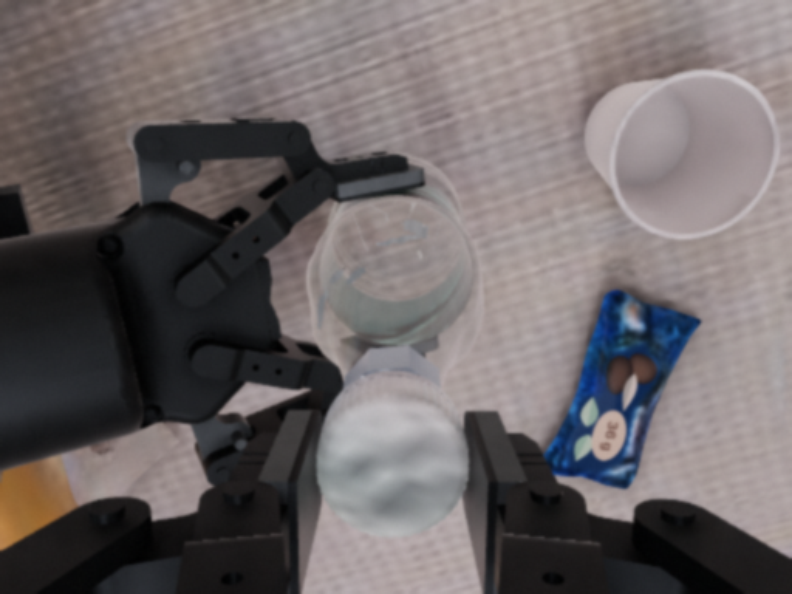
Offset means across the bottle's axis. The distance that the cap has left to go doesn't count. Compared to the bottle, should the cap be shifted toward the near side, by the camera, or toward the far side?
Toward the far side, 2.2 mm.
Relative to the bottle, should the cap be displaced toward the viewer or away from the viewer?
Away from the viewer
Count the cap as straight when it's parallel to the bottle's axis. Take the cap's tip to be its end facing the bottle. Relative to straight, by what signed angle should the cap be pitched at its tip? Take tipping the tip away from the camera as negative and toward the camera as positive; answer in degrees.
+8°
